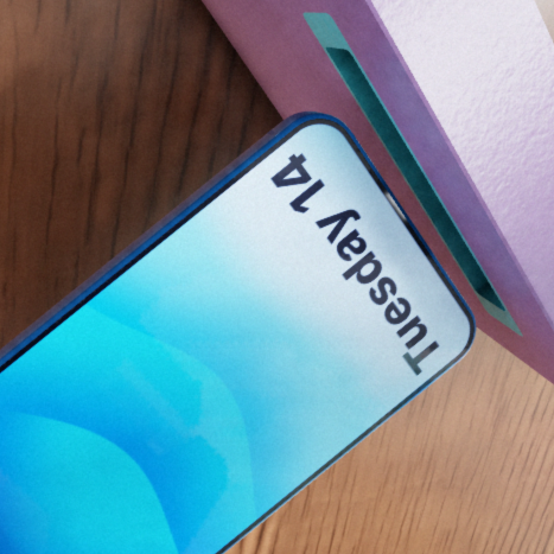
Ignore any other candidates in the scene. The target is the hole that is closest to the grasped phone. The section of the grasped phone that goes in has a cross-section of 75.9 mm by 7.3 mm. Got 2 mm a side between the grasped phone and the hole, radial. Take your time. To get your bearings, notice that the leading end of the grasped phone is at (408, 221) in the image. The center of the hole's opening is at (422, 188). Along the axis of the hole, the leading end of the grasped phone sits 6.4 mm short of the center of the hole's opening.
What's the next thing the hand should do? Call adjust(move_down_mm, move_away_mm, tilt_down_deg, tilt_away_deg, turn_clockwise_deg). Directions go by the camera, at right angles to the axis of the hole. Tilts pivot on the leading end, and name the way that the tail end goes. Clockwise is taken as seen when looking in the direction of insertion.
adjust(-4.0, -4.1, -1, 2, 5)
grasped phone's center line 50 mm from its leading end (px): (243, 354)
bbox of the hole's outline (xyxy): [324, 46, 507, 313]
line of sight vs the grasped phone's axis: 75°
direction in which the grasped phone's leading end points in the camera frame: [0.78, -0.63, 0.01]
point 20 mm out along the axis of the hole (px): (354, 242)
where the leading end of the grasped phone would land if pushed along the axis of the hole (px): (429, 204)
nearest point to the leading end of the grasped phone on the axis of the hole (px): (400, 206)
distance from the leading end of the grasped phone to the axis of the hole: 6 mm
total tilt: 2°
